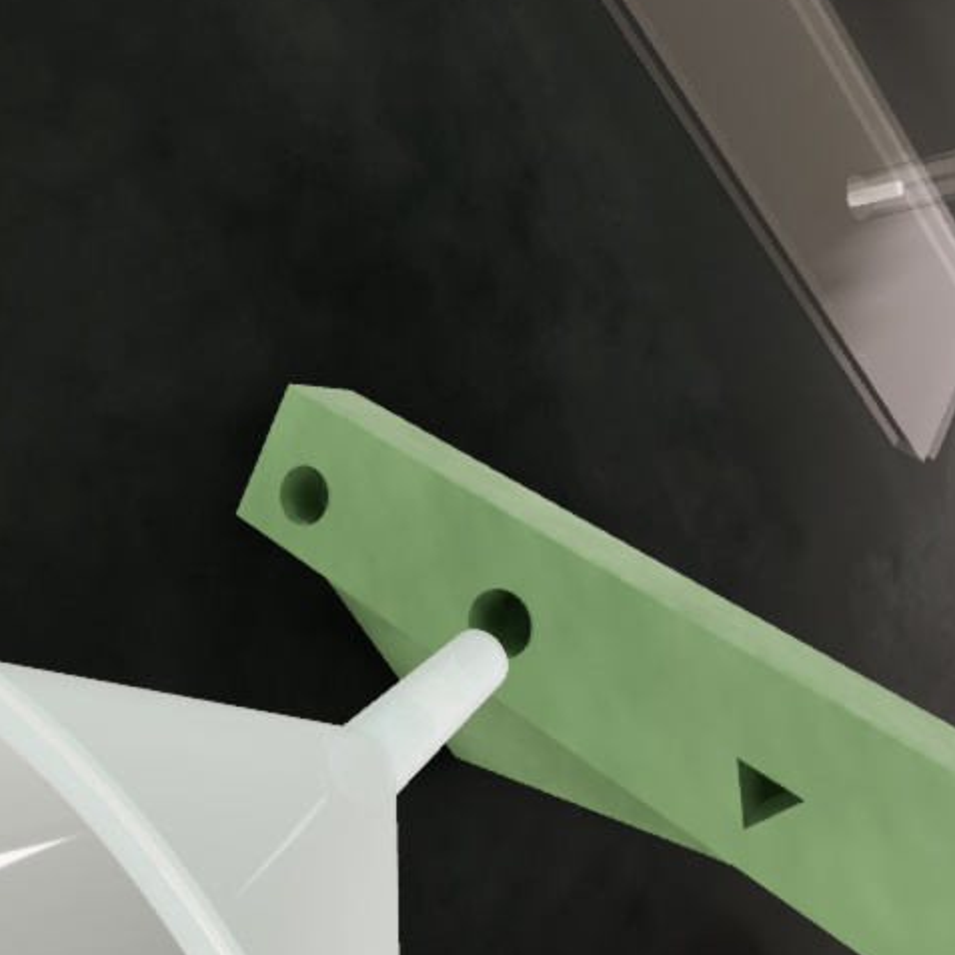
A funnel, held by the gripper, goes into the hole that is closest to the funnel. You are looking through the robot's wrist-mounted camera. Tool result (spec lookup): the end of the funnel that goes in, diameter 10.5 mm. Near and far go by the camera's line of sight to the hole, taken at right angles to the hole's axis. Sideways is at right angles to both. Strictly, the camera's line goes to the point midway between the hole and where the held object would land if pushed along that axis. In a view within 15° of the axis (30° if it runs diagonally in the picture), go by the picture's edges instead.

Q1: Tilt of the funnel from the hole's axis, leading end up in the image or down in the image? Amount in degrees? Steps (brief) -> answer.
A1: Leading end at (479, 659)
50 mm back along its center line: (316, 808)
If it were straight, that would be at (299, 728)
The difference has a component of 81.9 px down in the image
At about 8.73 px/mm, that's 81.9 / 8.73 = 9.4 mm
Its tail end leans asin(9.4 / 50) = 11° that way, so its leading end points up in the image
Final answer: up, 11°
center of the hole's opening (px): (499, 623)
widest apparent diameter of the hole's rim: 72 px
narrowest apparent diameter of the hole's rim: 61 px
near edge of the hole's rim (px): (529, 613)
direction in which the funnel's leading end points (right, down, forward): [0.50, -0.09, 0.86]
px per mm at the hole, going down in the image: 5.8
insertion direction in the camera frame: [0.54, 0.09, 0.84]
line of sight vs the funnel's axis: 32°
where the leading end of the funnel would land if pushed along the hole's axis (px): (514, 646)
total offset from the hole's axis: 4.6 mm
